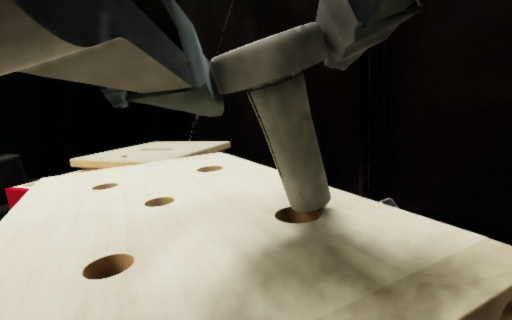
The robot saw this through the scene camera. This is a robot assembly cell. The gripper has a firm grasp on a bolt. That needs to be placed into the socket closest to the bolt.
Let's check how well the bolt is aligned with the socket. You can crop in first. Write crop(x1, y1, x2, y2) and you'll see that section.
crop(180, 10, 430, 260)
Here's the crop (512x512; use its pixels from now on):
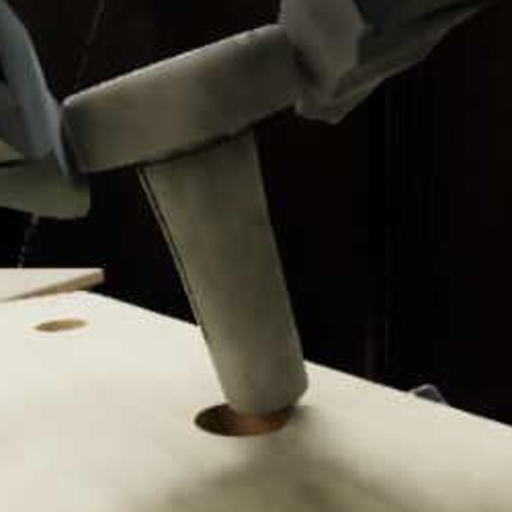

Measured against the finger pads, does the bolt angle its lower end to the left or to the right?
Right

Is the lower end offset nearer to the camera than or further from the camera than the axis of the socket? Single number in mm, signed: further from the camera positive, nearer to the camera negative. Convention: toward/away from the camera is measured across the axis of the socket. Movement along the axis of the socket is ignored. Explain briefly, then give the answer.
Lower end at (267, 391), socket at (241, 418)
Gap along the axis ≈ 3.3 mm
Pushed straight in, it lands at (267, 409)
Its miss has a component of 8.3 px further from the camera
Scale that way ≈ 2.16 px/mm
Offset = 8.3 / 2.16 = 3.8 mm
So: 3.8

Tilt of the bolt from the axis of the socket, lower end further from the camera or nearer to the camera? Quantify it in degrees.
11 degrees further

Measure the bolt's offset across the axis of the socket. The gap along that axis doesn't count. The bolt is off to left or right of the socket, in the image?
Right

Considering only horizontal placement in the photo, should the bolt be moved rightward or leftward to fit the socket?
It should be moved leftward.

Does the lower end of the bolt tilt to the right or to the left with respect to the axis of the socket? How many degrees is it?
13 degrees right

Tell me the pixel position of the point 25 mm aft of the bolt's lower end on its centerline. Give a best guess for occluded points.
(226, 257)

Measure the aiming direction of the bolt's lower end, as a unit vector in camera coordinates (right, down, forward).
[0.32, 0.89, 0.32]

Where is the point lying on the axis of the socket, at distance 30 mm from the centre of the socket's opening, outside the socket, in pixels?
(233, 239)
